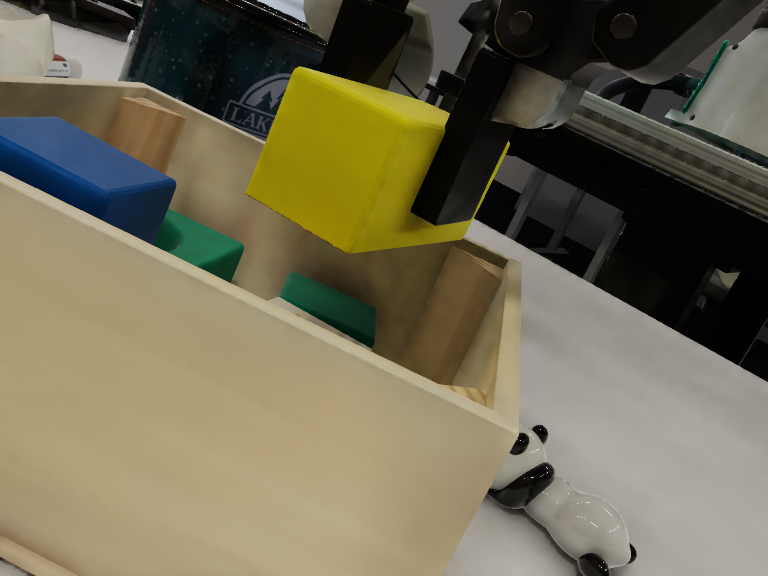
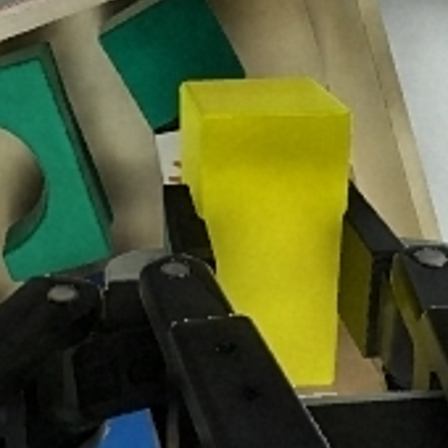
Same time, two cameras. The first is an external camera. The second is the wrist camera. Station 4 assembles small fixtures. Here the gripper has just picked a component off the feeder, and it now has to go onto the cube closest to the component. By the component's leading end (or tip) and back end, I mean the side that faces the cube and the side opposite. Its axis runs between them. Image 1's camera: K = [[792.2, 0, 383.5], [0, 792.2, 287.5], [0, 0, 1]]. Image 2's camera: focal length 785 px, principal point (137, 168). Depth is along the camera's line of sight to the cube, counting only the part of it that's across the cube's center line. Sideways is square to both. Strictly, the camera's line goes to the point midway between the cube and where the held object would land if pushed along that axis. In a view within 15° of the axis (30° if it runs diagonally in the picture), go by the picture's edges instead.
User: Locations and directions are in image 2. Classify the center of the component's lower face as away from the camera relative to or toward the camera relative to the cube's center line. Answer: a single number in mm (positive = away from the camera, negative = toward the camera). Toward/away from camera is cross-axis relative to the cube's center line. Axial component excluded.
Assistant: -2.6

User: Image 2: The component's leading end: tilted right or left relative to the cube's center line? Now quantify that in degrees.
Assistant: right, 1°

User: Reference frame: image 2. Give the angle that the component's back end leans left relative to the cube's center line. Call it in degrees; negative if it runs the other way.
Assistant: 1

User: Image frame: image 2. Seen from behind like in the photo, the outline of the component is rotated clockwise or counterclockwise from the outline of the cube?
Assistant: clockwise

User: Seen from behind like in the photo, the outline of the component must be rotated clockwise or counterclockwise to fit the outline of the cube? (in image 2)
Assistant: counterclockwise

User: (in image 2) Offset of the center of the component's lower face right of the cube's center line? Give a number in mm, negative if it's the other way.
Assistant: 2.6

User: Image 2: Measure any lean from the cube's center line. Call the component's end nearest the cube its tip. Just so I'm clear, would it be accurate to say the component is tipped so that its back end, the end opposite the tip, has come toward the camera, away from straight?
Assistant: No

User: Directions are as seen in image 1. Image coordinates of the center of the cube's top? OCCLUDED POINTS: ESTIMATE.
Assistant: (302, 334)

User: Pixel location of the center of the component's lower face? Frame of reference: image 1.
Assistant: (365, 219)

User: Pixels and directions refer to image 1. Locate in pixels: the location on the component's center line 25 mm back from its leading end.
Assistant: (406, 120)

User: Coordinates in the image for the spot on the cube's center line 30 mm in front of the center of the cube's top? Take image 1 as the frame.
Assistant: (350, 224)

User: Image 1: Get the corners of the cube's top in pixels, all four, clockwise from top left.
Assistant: (219, 315), (278, 294), (377, 350), (332, 381)

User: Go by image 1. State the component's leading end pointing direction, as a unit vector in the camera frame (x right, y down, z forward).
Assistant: [-0.38, 0.87, 0.31]

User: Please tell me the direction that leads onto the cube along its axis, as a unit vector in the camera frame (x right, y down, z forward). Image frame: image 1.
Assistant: [-0.40, 0.87, 0.27]

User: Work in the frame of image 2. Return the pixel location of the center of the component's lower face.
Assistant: (243, 205)

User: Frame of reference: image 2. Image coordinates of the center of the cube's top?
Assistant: (219, 176)

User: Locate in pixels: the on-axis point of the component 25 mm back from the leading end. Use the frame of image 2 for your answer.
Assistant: (263, 252)

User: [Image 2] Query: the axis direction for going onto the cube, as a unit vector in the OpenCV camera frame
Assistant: [-0.04, -0.30, 0.95]

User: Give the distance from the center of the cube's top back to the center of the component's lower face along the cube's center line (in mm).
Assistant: 32.0 mm

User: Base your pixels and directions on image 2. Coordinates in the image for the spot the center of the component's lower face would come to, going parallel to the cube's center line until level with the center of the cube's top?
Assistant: (224, 164)

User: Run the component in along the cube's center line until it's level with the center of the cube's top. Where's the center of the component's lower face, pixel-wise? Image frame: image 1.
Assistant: (314, 335)

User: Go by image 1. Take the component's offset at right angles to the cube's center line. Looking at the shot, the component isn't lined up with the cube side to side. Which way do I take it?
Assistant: Left

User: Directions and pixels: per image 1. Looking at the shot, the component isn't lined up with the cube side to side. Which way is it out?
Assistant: Right

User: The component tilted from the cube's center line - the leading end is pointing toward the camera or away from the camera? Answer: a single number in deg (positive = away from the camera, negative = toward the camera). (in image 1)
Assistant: 2
